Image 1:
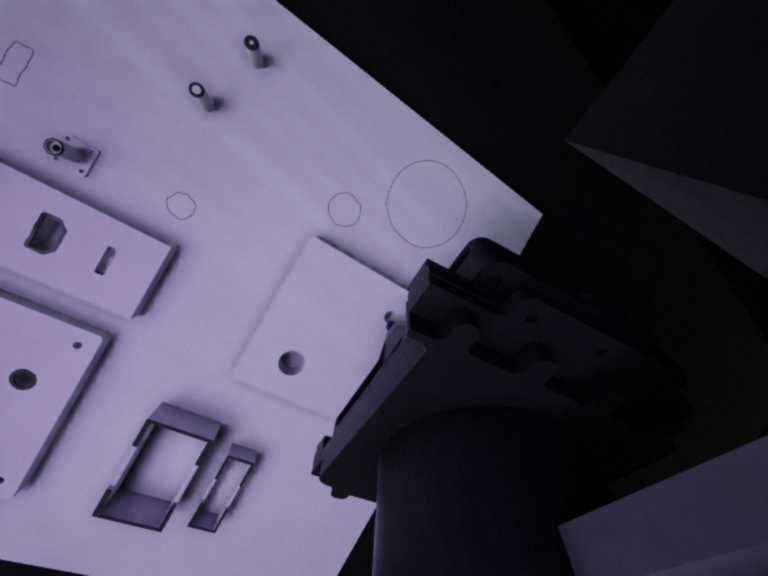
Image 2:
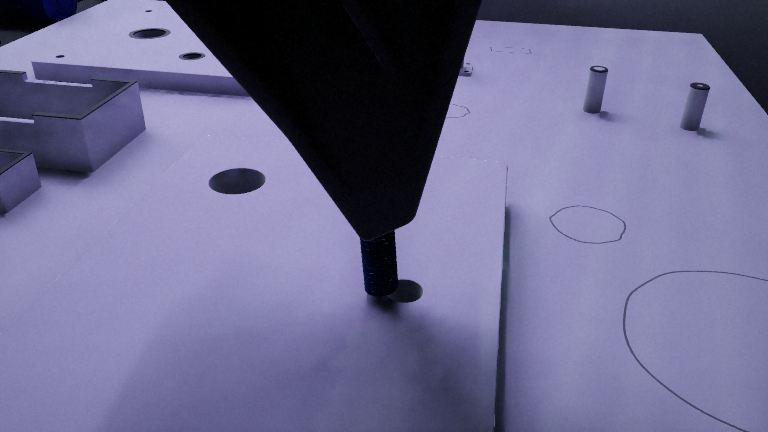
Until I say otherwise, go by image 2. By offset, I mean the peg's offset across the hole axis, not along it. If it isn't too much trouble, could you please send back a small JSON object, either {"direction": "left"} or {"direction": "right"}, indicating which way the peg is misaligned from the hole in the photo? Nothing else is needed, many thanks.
{"direction": "left"}
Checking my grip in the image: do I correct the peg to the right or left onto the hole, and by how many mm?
Right, 5.4 mm
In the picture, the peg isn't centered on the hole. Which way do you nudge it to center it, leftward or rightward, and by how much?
Rightward, 5.4 mm
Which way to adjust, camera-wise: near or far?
Far.
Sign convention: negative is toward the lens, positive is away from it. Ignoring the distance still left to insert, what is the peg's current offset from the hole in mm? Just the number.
-2.2
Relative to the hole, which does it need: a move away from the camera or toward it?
away
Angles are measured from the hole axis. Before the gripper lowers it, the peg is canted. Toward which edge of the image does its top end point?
Left
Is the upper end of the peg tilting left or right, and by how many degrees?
Left, 4 degrees
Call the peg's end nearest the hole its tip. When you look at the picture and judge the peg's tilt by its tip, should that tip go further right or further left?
The tip should go further left.
